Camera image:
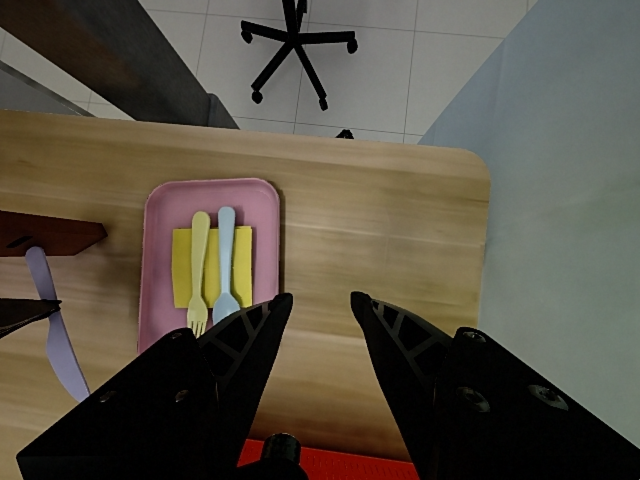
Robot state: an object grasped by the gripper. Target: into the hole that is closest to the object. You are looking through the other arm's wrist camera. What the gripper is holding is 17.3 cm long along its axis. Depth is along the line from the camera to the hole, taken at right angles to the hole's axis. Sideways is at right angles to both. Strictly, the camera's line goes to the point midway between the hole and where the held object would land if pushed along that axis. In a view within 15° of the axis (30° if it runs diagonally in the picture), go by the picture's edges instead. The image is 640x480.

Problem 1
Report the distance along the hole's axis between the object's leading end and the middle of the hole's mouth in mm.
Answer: 2.3 mm

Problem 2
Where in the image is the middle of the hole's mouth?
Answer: [18, 241]

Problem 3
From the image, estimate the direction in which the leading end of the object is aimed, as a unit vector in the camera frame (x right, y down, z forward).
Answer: [-0.52, -0.83, 0.17]

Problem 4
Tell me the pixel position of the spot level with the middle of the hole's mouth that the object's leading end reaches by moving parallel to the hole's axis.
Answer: [31, 245]

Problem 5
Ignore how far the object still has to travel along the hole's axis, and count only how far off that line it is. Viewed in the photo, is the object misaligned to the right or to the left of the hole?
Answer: Right

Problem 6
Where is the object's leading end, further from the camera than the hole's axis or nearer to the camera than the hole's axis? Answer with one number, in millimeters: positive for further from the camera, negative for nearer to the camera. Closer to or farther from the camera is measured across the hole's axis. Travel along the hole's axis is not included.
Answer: 13.2

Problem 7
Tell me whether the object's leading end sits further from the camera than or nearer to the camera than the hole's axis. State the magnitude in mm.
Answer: Further, 13.2 mm

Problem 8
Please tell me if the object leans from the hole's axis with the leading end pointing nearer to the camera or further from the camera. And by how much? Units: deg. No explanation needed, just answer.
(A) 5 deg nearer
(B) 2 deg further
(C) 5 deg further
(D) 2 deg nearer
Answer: C

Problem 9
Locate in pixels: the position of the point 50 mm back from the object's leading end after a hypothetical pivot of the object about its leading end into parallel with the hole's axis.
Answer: [51, 288]

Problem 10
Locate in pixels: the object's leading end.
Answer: [32, 247]

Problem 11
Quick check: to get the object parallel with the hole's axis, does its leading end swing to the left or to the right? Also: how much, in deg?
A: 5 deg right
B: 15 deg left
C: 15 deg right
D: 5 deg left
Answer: D

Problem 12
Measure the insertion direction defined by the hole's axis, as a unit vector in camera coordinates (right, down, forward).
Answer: [-0.51, -0.86, 0.06]

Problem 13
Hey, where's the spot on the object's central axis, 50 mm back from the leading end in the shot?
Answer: [44, 288]

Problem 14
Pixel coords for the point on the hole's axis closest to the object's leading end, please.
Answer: [19, 243]
